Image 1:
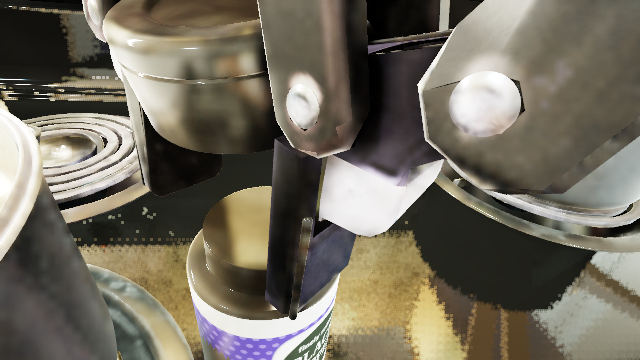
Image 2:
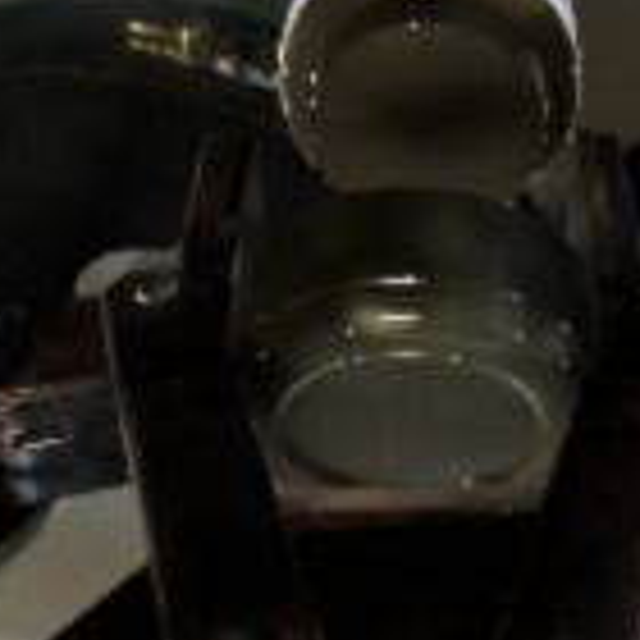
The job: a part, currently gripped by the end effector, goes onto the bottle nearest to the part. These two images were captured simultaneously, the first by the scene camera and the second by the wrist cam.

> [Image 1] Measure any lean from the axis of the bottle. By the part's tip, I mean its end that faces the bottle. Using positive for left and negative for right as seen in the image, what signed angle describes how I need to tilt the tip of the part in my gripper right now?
11.4°
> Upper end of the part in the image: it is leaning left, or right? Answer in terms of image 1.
left
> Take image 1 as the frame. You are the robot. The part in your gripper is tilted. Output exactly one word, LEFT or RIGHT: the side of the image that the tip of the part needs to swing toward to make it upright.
LEFT
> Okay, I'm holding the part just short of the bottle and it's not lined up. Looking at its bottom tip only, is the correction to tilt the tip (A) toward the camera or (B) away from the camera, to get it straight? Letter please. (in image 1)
A
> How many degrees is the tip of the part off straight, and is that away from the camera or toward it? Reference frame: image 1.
10.1°, away from the camera
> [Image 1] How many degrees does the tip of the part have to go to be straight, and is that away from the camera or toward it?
10.1°, toward the camera
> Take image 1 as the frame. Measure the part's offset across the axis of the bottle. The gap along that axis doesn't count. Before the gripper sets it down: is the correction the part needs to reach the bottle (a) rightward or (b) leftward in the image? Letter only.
a
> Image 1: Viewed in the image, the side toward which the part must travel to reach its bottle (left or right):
Right
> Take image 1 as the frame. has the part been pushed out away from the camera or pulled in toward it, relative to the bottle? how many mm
pulled in toward the camera, 0.8 mm
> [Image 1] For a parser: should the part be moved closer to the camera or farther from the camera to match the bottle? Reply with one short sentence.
It should be moved farther from the camera.
